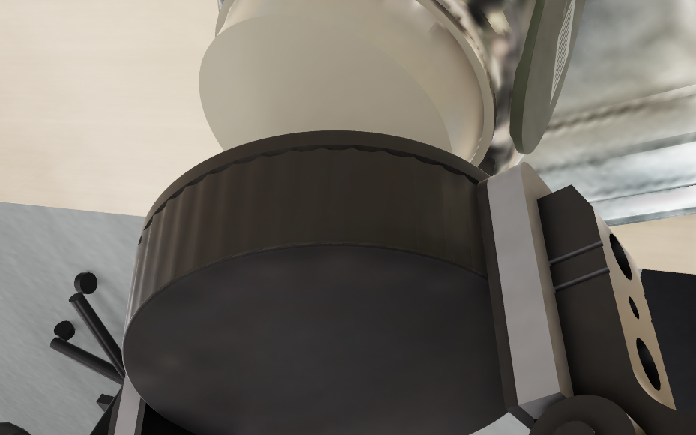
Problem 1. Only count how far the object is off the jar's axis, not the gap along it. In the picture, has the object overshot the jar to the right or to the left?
It has overshot to the right.
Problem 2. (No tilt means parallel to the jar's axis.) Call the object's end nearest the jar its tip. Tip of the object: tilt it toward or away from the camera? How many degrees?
Toward, 8.9°
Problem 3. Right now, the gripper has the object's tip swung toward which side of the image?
Left
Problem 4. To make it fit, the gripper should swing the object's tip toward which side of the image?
Right
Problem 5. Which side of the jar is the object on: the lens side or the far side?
the lens side
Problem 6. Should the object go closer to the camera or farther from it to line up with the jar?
Farther
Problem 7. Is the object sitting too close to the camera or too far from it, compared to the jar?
Too close
